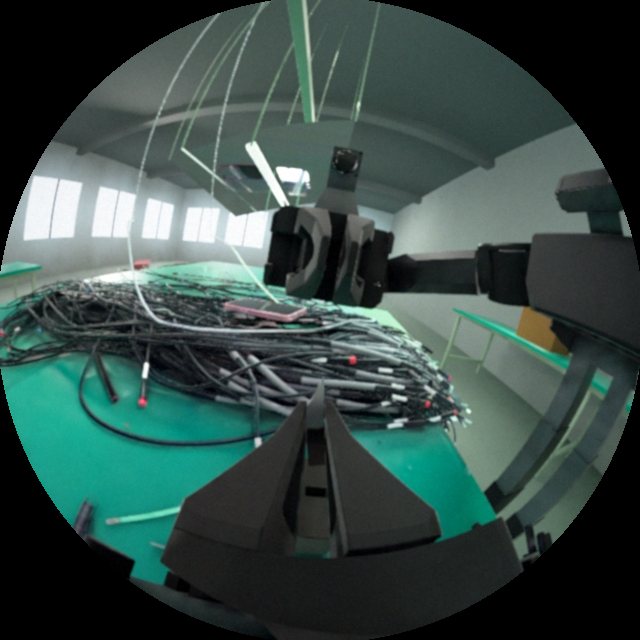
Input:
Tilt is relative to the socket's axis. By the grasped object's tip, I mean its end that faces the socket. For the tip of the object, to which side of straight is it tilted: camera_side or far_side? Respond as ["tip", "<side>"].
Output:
["tip", "far_side"]
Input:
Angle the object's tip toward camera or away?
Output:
toward
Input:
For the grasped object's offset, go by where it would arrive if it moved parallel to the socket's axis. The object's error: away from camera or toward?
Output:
Away from the camera.
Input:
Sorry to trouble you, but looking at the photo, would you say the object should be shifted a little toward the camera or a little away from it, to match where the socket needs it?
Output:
toward
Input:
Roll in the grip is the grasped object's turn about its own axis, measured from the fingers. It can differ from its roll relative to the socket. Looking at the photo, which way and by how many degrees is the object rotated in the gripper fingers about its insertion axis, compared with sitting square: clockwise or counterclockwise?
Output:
counterclockwise, 7°
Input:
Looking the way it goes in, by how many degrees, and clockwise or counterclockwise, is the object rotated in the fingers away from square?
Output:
It's rotated 7° counterclockwise away from square.
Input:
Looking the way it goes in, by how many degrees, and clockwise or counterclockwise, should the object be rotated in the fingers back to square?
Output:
It should be rotated 7° clockwise back to square.
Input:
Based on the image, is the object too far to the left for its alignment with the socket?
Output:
Yes
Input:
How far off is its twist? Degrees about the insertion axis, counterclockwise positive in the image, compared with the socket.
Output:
+7
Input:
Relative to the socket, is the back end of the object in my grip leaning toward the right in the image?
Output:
No
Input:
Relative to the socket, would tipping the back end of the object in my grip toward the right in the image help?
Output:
Yes
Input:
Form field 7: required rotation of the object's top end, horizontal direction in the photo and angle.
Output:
Right, 10°
